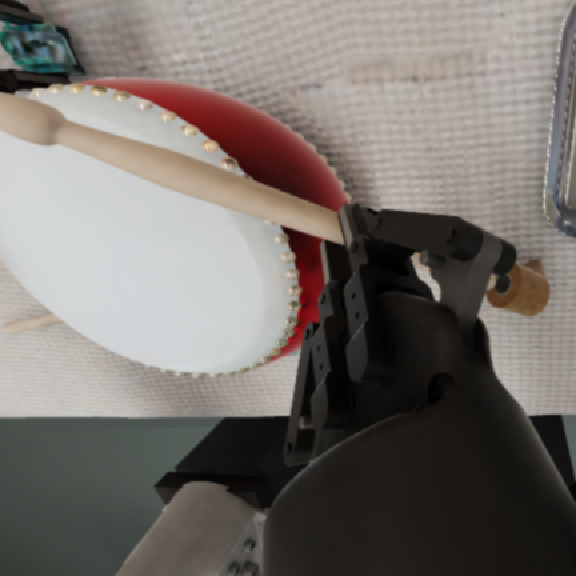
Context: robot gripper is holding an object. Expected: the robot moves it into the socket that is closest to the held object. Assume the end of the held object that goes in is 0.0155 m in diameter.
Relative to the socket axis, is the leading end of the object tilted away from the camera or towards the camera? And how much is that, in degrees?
away, 2°

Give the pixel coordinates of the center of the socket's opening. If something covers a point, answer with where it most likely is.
(502, 283)

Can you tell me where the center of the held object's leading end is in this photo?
(490, 281)

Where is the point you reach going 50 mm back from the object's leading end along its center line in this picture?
(443, 265)

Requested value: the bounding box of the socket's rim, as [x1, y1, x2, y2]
[494, 273, 510, 293]

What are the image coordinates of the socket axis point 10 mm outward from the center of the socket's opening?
(494, 280)

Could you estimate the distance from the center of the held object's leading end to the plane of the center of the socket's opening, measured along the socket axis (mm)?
16 mm

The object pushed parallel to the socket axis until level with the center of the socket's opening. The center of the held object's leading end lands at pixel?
(503, 286)
